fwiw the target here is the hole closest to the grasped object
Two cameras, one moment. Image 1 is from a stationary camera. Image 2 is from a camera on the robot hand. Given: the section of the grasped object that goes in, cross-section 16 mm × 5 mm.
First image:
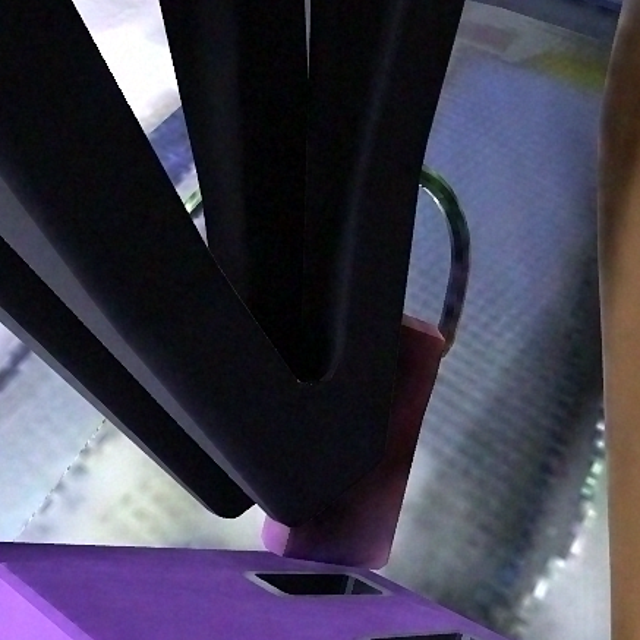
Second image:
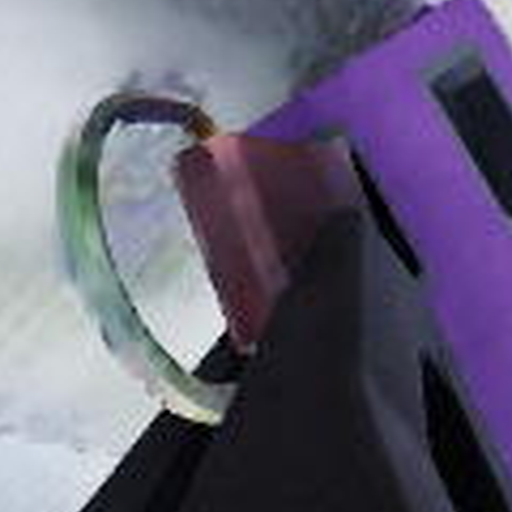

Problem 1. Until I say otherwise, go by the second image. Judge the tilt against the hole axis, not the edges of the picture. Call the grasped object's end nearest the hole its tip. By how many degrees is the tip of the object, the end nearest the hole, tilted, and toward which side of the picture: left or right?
4° to the right
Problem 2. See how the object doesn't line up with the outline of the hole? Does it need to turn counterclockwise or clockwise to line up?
counterclockwise
